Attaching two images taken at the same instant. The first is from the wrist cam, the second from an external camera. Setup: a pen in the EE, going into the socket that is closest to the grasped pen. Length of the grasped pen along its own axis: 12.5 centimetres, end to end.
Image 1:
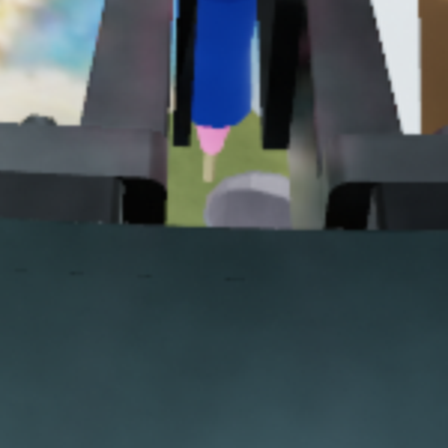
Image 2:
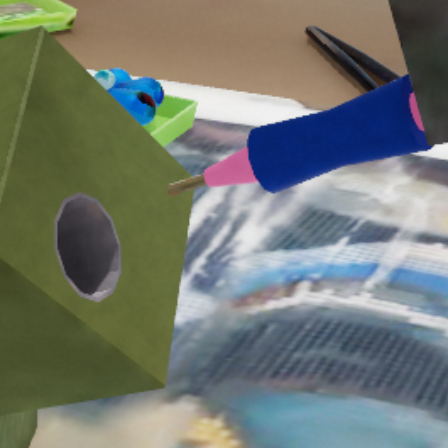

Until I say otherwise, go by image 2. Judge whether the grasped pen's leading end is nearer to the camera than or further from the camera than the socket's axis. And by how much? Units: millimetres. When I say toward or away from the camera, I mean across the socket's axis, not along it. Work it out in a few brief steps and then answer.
Image 2: leading end at [169, 190], socket at [88, 246]
Image 1: leading end at [209, 177], socket at [259, 213]
Let g be the gap along the axis, d the offset away from image 2's camera, and s the offset downward in image 2
s ≈ -5.9 mm
In image 2 it looks 15.2 mm out along the axis: 0.81 g + 0.58 d + 0.01 s = 15.2
In image 1 it looks -8.4 mm across the axis (right is positive): -0.99 d + 0.17 s = -8.4
Solving: g = 13.5 mm, d = 7.5 mm
Answer: Further, 7.5 mm

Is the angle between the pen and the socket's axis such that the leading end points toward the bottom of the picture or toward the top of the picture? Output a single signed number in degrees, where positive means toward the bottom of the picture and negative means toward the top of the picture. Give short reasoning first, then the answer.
Leading end at [169, 190]
30 mm back along its center line: [325, 141]
If it were straight, that would be at [329, 149]
The difference has a component of 8.7 px toward the top of the picture
At about 6.43 px/mm, that's 8.7 / 6.43 = 1.4 mm
Its back end leans asin(1.4 / 30) = 3° that way, so its leading end points toward the bottom of the picture
Answer: 3

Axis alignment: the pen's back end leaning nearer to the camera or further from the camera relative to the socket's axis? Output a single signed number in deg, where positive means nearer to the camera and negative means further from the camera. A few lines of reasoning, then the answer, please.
If it were straight, the pen would be seen about 59° from end-on
It's seen about 58° from end-on
Its back end leans 59 - 58 = 1° nearer to the camera, so its leading end points further from the camera
Answer: 1
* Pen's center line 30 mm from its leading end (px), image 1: [218, 50]
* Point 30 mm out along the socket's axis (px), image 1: [272, 89]
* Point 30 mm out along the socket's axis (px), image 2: [242, 209]
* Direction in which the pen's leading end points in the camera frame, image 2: [-0.83, 0.27, 0.49]
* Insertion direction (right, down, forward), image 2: [-0.85, 0.22, 0.47]
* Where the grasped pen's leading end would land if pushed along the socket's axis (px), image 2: [105, 206]
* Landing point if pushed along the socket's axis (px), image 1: [205, 229]

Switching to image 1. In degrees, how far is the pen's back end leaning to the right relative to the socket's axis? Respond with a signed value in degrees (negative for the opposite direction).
0

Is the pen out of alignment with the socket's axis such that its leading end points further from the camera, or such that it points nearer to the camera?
Further
